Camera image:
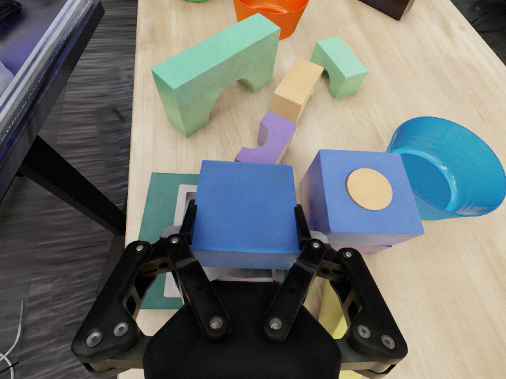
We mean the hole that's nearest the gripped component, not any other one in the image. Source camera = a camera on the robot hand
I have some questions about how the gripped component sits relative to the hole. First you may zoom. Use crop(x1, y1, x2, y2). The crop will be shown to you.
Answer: crop(170, 80, 440, 350)
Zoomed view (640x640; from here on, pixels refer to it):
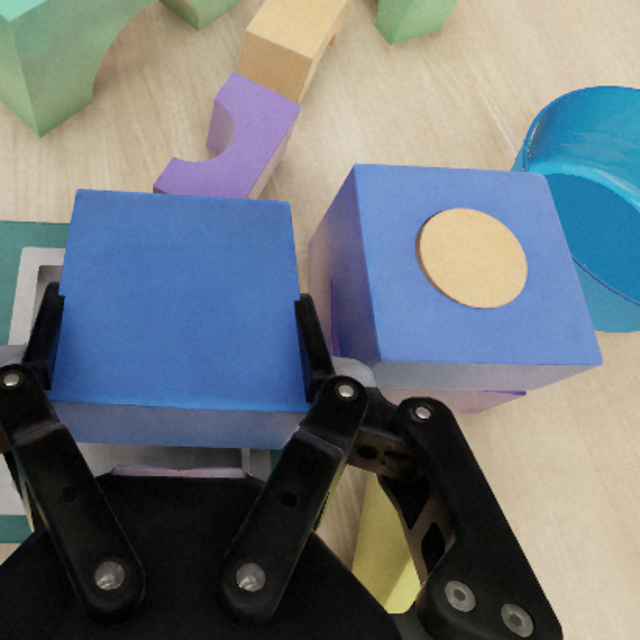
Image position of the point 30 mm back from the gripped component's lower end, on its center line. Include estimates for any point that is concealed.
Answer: (180, 298)
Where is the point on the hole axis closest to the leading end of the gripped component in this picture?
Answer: (137, 365)
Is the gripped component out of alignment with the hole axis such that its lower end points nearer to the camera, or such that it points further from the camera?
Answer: nearer
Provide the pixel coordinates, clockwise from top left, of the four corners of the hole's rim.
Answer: (39, 263), (243, 271), (251, 493), (9, 491)
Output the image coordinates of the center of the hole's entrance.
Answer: (137, 370)
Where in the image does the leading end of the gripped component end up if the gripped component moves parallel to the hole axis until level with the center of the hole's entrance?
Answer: (174, 346)
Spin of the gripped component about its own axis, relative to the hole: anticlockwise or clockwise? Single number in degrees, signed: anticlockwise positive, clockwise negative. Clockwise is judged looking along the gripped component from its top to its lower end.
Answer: -1
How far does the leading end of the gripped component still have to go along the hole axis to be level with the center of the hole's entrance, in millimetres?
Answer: Can't tell exactly from nearly end-on: about 0 to 17 mm. A look from the side would help.
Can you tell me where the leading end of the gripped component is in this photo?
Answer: (175, 341)
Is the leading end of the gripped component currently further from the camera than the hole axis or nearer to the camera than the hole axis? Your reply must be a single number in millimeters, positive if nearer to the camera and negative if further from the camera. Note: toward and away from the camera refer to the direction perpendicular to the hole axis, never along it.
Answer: -10
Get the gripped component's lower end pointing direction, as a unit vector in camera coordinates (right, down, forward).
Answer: [-0.08, 0.57, 0.82]
